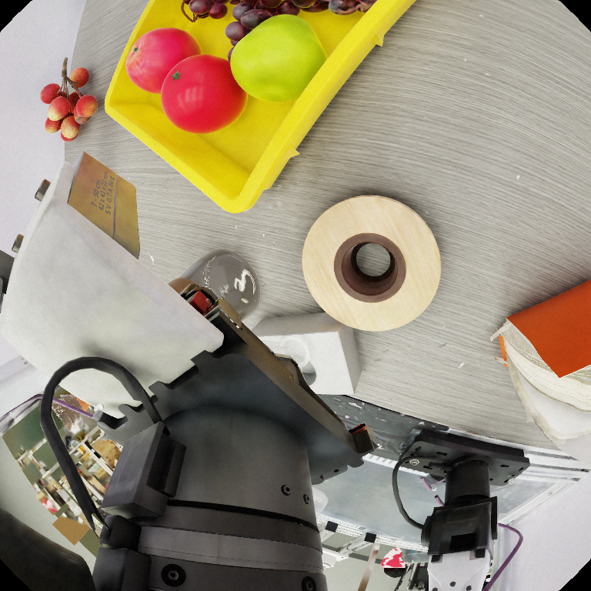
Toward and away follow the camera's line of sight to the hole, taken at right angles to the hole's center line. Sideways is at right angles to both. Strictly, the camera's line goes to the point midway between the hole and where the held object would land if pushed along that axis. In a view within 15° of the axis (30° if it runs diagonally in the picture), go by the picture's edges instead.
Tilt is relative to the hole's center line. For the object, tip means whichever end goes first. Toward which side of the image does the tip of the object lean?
Right

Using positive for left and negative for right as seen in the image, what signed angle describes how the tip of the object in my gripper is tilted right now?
-9.8°

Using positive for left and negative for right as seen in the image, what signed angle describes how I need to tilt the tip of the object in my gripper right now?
9.8°

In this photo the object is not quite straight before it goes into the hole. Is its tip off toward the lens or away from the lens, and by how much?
Away from the lens, 4.6°

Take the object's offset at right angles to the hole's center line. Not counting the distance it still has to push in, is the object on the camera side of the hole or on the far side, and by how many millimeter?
On the camera side, 30.8 mm.

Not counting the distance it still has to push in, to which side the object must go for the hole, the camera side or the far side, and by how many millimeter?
To the far side, 30.8 mm.

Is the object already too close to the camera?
Yes
